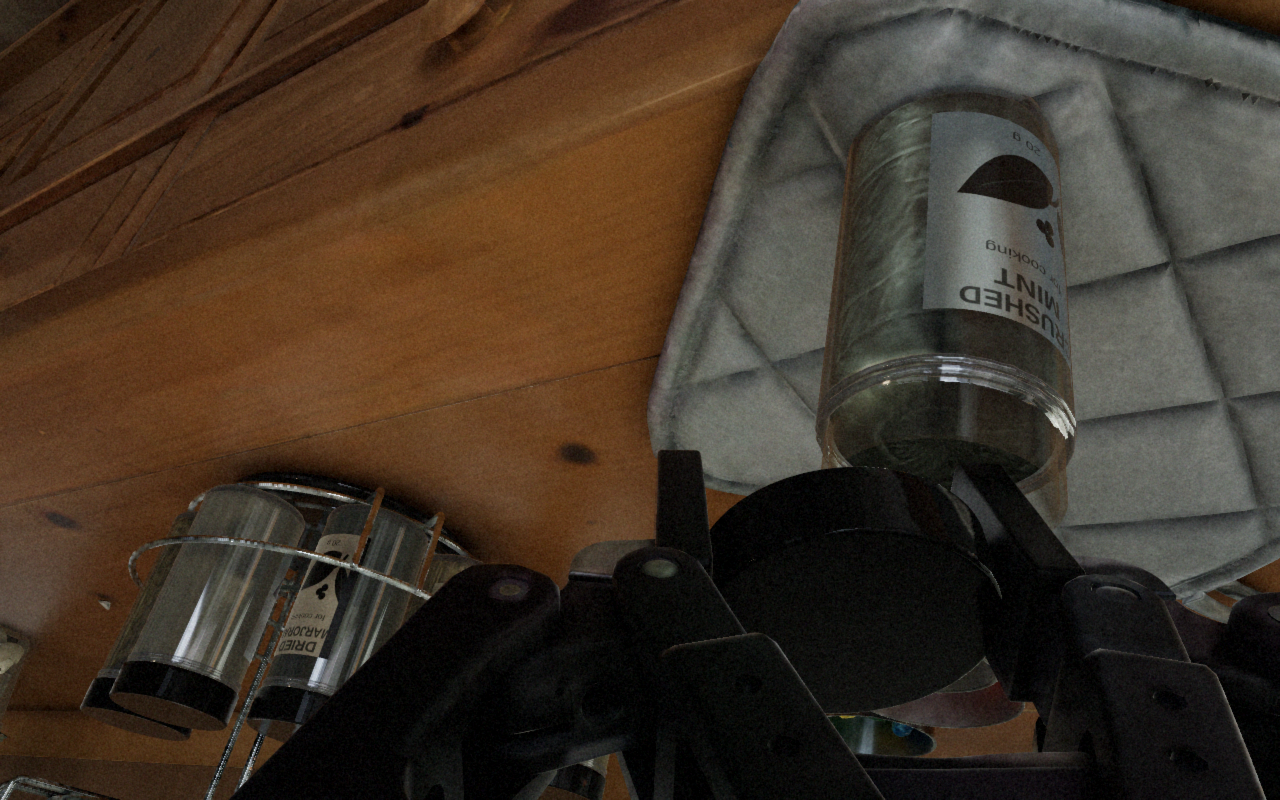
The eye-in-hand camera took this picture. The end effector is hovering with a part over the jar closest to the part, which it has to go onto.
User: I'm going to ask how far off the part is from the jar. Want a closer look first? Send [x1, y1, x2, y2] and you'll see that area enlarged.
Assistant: [500, 20, 1280, 800]
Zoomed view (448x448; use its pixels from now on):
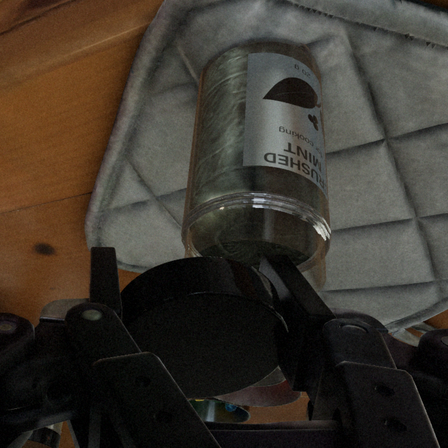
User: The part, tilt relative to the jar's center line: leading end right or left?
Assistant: left
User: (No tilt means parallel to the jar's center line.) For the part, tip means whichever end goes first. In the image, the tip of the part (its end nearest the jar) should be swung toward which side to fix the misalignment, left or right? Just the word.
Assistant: right
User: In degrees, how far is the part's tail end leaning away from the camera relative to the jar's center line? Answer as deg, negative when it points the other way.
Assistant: -13
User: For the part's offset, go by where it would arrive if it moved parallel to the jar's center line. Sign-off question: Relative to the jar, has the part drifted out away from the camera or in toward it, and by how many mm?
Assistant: In toward the camera, 7 mm
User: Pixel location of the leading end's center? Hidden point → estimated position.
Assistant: (194, 314)
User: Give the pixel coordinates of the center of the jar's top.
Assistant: (251, 276)
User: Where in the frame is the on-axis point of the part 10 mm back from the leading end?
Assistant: (199, 344)
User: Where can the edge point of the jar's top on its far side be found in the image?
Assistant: (247, 308)
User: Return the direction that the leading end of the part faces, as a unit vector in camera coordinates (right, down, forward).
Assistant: [0.02, -0.65, 0.76]
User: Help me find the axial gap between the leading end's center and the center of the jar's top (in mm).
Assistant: 18
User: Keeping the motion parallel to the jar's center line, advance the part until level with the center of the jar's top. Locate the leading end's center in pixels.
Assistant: (199, 260)
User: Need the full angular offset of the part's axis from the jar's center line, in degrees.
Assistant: 18
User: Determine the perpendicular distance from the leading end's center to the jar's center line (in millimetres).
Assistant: 17
